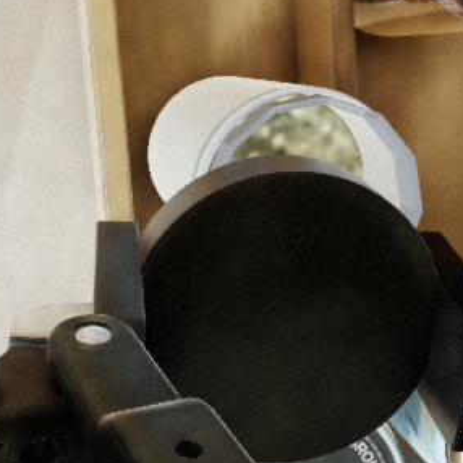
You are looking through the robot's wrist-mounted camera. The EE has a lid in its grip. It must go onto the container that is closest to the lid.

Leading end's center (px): (270, 297)
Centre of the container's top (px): (317, 205)
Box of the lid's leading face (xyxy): [124, 154, 415, 429]
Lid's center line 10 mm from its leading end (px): (282, 320)
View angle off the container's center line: 19°
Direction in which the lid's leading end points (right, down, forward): [-0.05, -0.29, 0.96]
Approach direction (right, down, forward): [-0.09, -0.18, 0.98]
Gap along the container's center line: 31 mm
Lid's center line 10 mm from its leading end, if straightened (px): (285, 313)
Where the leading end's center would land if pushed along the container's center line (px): (235, 258)

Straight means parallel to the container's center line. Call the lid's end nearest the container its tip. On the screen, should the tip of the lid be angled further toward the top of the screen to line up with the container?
No

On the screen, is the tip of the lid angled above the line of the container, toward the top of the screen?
Yes

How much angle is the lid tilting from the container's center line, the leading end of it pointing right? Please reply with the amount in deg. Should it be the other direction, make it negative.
2

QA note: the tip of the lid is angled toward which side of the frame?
Right

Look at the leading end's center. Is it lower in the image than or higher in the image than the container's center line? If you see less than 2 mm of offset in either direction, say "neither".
Lower

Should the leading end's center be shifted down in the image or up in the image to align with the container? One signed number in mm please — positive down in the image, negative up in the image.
-11
